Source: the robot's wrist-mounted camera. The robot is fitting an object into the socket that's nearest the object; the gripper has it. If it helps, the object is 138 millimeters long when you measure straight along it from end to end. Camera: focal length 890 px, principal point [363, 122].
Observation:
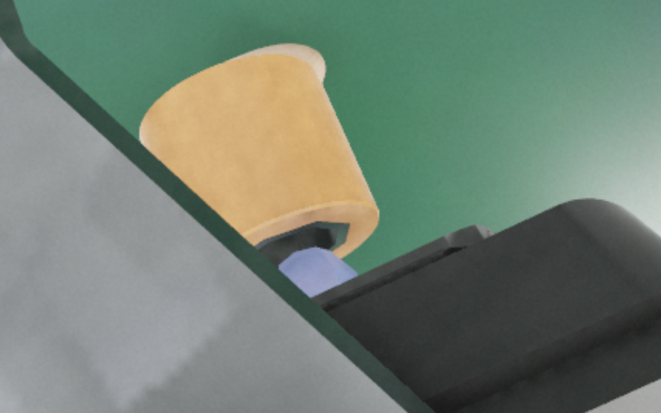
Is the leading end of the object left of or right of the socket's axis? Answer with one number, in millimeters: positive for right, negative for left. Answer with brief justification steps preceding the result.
Leading end at [305, 263], socket at [287, 254]
Gap along the axis ≈ 2.3 mm
Pushed straight in, it lands at [300, 252]
Its miss has a component of 12.7 px right
Scale that way ≈ 5.75 px/mm
Offset = 12.7 / 5.75 = 2.2 mm
Answer: +2.2

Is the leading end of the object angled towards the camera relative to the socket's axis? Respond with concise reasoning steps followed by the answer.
If it were straight, the object would be seen about 73° from end-on
It's seen about 59° from end-on
Its tail end leans 73 - 59 = 14° towards the camera, so its leading end points away from the camera
Answer: No

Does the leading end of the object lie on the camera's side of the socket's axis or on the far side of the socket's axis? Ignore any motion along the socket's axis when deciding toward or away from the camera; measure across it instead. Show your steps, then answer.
Leading end at [305, 263], socket at [287, 254]
Gap along the axis ≈ 2.3 mm
Pushed straight in, it lands at [300, 252]
Its miss has a component of 3.0 px away from the camera
Scale that way ≈ 1.77 px/mm
Offset = 3.0 / 1.77 = 1.7 mm
Answer: Far side

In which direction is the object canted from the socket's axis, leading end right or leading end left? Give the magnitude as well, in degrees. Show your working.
Leading end at [305, 263]
10 mm back along its center line: [321, 312]
If it were straight, that would be at [326, 316]
The difference has a component of 3.0 px left
At about 5.95 px/mm, that's 3.0 / 5.95 = 0.5 mm
Its tail end leans asin(0.5 / 10) = 3° that way, so its leading end points right
Answer: 3° right

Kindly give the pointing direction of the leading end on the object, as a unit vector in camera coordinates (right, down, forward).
[-0.31, -0.72, 0.61]

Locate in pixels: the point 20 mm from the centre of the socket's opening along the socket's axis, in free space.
[330, 362]

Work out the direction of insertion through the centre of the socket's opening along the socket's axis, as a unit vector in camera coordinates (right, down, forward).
[-0.38, -0.83, 0.41]
